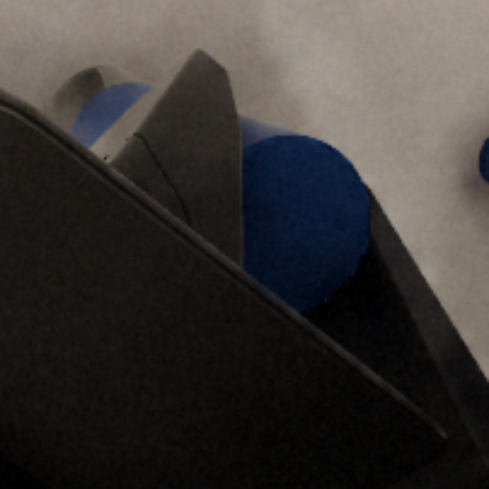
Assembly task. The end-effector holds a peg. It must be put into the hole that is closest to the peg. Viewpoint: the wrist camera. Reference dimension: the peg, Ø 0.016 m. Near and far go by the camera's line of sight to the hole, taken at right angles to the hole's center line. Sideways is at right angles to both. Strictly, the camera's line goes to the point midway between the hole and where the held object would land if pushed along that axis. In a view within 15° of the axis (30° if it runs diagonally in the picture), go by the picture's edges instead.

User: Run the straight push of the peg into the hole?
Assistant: Not yet. Tilt the peg's tail end 15.3° away from the camera, pivoting on its leading end. Then slide it straight in.
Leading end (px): [129, 145]
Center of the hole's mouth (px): [100, 129]
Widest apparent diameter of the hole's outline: 128 px
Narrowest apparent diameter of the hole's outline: 108 px
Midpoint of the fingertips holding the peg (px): [232, 140]
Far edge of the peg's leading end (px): [183, 171]
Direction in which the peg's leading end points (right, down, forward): [-0.21, -0.09, 0.97]
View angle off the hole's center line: 32.1°
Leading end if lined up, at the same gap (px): [129, 143]
